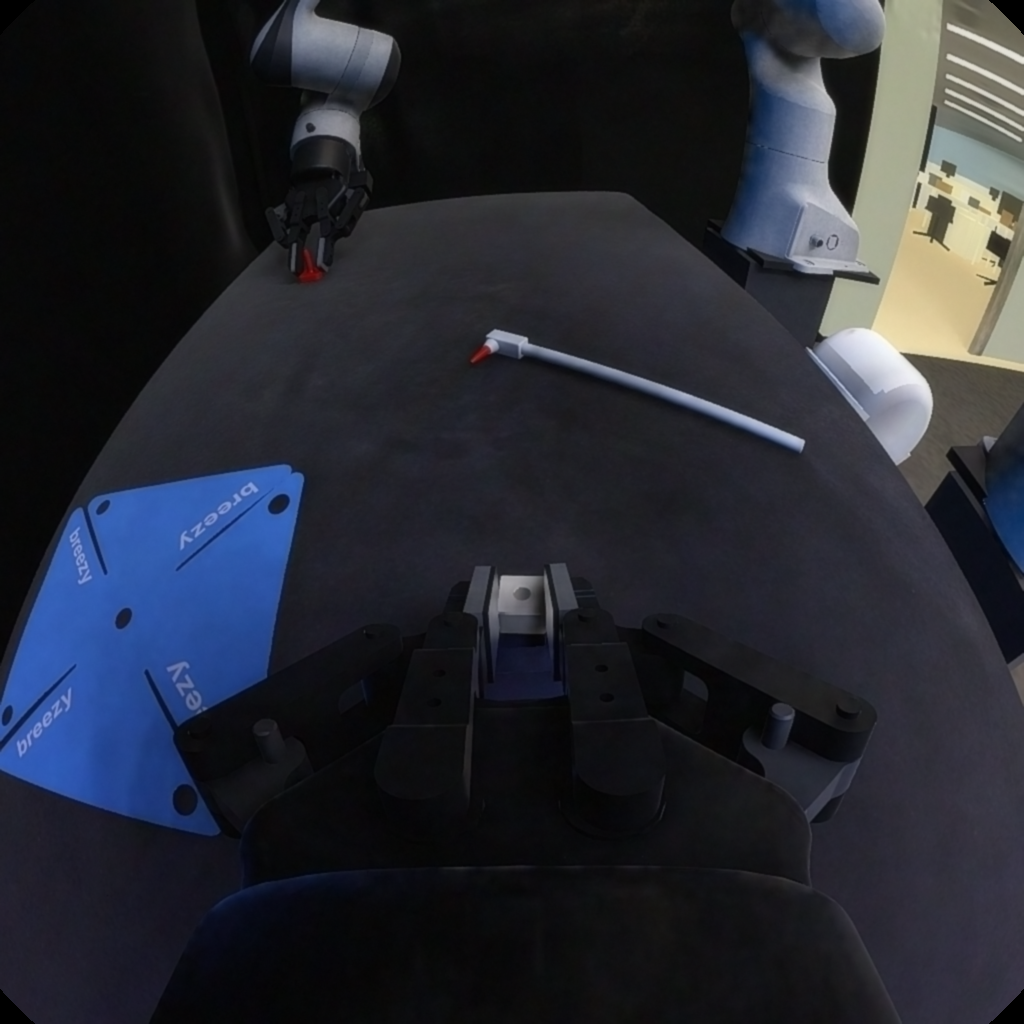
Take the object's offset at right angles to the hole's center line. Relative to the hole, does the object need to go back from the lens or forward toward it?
Forward toward the lens, 3 mm.
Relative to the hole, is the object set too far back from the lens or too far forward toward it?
Too far back from the lens, 3 mm.
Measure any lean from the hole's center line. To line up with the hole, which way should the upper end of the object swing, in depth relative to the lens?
Toward the lens
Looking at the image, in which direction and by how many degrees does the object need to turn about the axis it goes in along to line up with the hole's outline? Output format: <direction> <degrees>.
counterclockwise 6
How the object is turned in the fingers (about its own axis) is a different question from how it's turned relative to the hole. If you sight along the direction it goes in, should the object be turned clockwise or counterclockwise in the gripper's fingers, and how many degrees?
Counterclockwise, 4 degrees
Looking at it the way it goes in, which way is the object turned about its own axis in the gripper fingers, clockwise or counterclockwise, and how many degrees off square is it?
4° clockwise
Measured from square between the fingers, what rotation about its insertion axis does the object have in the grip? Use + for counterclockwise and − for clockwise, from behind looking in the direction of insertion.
-4°
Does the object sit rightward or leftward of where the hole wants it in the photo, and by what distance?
Rightward, 2 mm
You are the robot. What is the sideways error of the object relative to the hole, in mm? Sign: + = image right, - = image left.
+2 mm
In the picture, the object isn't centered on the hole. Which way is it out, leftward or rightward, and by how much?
Rightward, 2 mm
